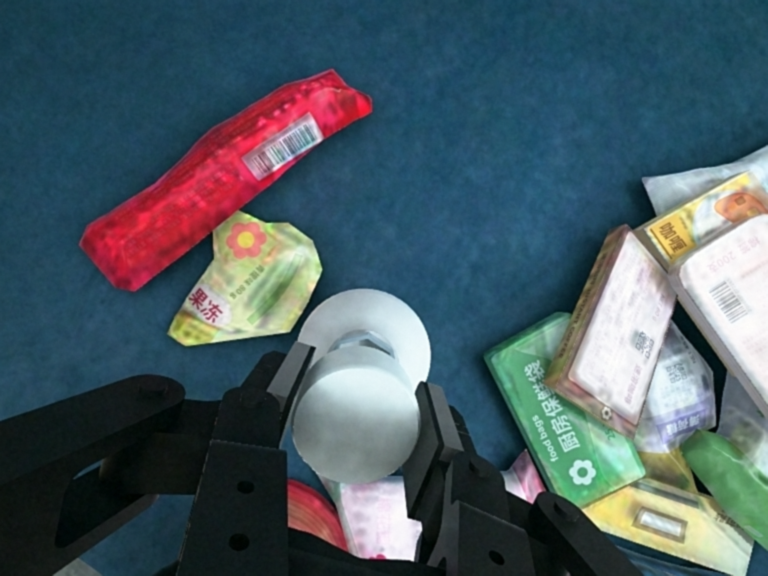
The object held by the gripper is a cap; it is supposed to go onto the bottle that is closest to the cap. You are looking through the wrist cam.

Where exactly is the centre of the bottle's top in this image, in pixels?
x=361, y=373

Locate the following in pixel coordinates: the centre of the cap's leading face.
x=356, y=400

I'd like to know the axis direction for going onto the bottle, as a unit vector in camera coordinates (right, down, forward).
[-0.03, 0.02, 1.00]

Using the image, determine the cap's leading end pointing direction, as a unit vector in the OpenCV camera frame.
[-0.05, -0.16, 0.98]

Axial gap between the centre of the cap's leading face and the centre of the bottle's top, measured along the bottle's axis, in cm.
Hard to tell from nearly end-on: roughly 2.3 to 4.1 cm. A side view would settle it.

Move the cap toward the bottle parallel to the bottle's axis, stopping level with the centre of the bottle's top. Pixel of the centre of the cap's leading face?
x=359, y=381

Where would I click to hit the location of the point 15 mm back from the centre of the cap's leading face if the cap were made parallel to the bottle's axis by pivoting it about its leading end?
x=354, y=414

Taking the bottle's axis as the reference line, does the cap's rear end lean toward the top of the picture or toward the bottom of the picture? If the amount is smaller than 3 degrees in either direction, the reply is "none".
down

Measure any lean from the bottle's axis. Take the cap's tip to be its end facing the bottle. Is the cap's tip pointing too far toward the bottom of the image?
No

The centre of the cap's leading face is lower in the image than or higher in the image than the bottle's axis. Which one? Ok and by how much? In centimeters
lower, 0.3 cm

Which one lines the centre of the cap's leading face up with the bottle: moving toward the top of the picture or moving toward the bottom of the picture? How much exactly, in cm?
up, 0.3 cm
